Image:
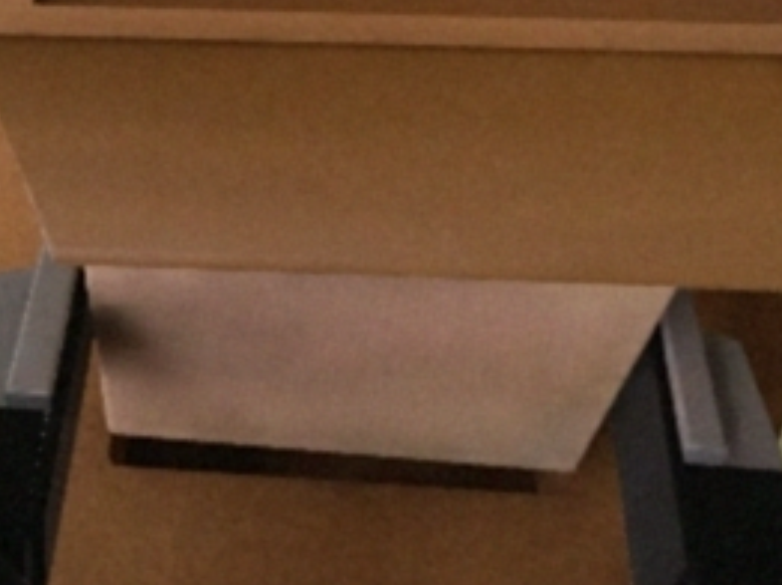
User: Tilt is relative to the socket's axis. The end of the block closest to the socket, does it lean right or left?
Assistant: It leans left.
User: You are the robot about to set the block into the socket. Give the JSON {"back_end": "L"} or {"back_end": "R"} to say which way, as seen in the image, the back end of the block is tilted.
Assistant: {"back_end": "R"}
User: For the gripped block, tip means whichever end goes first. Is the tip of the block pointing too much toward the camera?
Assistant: No
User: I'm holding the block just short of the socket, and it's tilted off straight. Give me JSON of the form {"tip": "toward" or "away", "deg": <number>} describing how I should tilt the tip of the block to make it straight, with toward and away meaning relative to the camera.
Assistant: {"tip": "toward", "deg": 3}
